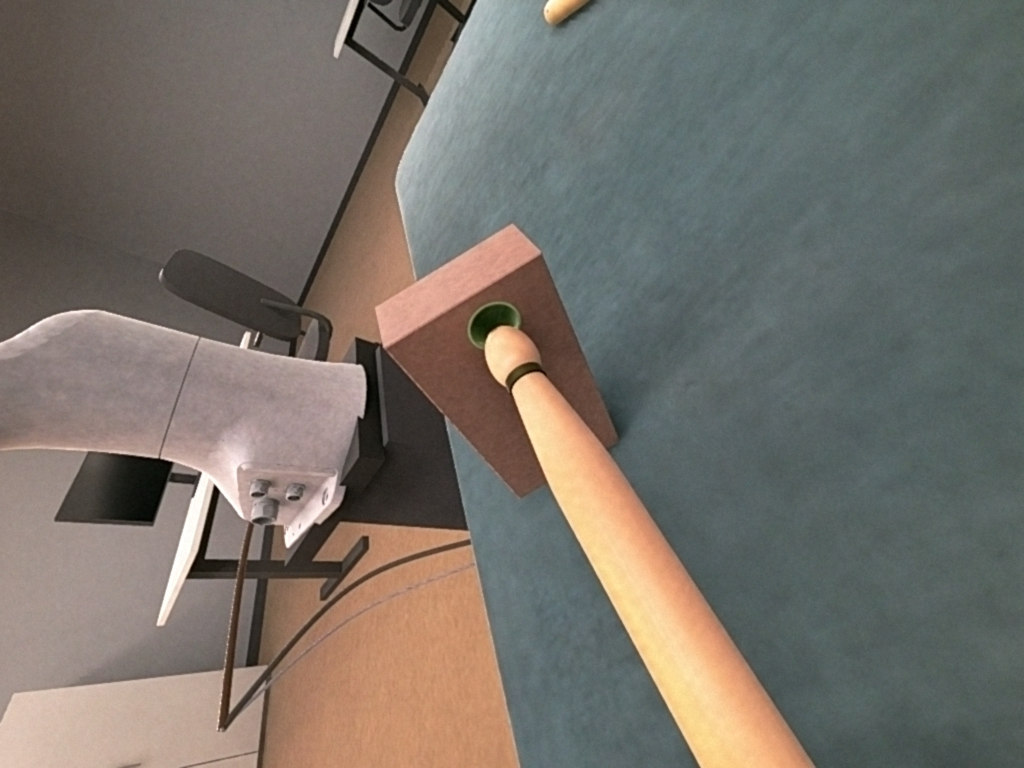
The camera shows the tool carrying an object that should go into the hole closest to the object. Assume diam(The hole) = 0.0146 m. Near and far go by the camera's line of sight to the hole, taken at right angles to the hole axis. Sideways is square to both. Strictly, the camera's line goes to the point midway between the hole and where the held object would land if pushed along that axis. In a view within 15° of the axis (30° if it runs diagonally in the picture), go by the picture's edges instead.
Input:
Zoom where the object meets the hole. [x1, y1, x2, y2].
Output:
[360, 260, 610, 510]
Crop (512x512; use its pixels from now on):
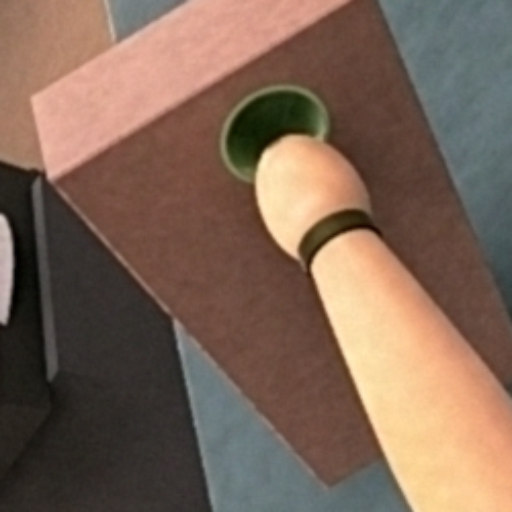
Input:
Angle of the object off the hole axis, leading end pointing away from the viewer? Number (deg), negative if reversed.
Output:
-13
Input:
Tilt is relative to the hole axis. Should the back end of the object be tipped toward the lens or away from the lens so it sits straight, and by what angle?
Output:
Toward the lens, 13°
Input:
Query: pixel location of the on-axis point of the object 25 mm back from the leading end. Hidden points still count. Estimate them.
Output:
(359, 279)
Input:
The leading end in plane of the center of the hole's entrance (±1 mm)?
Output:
Yes
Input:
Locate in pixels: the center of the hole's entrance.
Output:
(275, 136)
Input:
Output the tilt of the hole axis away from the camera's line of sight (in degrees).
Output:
36 degrees
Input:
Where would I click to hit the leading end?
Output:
(281, 148)
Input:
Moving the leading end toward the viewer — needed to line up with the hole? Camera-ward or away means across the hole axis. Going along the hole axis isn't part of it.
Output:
Yes
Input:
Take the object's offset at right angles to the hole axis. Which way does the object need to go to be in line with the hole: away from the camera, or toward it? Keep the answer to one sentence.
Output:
It needs to go toward the camera.
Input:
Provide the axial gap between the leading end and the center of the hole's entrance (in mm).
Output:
1 mm
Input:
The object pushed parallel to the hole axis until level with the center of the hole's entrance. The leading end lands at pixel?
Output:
(280, 146)
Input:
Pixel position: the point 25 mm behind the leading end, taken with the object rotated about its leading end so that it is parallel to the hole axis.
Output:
(345, 255)
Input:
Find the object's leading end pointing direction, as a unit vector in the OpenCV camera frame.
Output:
[-0.41, -0.72, 0.55]
